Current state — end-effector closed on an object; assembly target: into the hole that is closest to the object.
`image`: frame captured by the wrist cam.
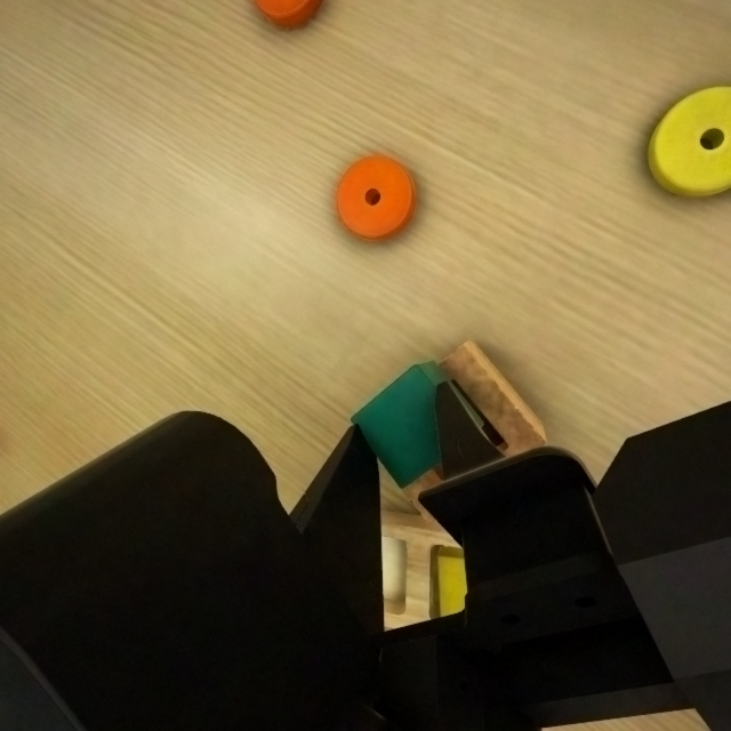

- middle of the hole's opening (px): [446, 438]
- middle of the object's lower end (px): [426, 415]
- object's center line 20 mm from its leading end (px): [411, 425]
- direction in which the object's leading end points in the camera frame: [0.39, -0.08, 0.92]
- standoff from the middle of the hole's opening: 2.8 mm
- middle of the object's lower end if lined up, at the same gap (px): [445, 439]
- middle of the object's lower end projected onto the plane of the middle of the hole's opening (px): [427, 414]
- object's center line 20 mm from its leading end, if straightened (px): [416, 426]

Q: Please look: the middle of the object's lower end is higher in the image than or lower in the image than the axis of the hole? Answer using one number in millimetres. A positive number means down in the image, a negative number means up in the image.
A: -9.4

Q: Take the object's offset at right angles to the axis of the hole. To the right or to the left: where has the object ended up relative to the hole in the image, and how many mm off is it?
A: To the left, 7.5 mm

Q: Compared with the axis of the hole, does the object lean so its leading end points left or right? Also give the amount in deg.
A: right, 5°

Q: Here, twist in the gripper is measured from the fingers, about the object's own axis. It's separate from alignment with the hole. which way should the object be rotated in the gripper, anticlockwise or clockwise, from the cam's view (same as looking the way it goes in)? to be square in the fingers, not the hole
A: clockwise
